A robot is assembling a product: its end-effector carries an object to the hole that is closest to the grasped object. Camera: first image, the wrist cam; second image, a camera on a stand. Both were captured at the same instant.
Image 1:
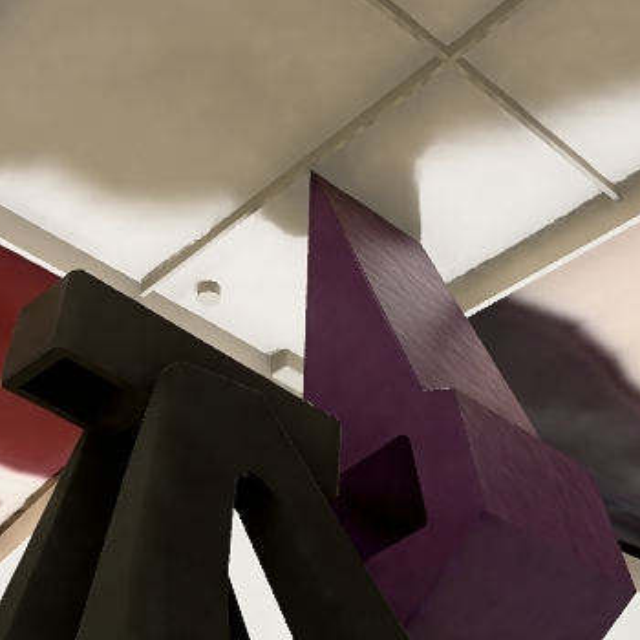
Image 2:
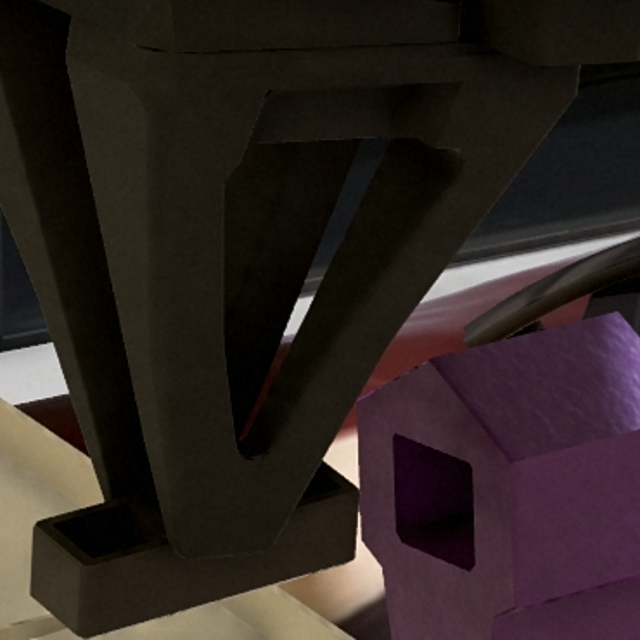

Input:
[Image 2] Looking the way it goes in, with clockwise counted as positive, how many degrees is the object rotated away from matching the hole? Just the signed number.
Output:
+12
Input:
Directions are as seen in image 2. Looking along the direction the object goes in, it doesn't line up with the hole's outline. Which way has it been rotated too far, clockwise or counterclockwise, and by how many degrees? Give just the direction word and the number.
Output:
clockwise 12
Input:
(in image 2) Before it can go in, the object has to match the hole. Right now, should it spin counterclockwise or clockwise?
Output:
counterclockwise
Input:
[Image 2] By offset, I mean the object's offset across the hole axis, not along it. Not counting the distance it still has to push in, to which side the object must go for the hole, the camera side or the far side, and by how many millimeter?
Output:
To the camera side, 1 mm.
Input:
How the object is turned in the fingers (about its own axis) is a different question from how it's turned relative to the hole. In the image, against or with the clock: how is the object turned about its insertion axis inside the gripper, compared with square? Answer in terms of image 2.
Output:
with the clock
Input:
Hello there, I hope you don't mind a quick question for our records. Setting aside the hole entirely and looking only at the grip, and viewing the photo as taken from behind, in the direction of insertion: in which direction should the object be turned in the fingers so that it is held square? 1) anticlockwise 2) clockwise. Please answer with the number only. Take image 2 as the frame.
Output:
1
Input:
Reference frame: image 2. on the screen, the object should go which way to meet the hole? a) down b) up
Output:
a
